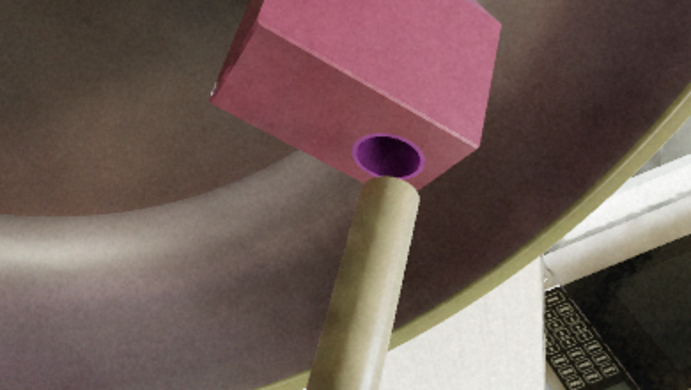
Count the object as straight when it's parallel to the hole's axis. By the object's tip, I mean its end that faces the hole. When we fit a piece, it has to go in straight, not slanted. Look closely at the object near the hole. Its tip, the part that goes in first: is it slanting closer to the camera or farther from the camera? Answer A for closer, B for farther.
B

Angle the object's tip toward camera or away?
toward

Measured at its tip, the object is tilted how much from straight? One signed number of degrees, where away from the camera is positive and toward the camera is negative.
+7°

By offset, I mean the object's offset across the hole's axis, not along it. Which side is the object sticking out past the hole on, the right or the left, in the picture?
right

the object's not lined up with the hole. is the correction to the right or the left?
to the left

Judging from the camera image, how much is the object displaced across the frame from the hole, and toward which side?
1.9 mm toward the right

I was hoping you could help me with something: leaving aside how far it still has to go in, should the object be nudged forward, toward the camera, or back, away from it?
back
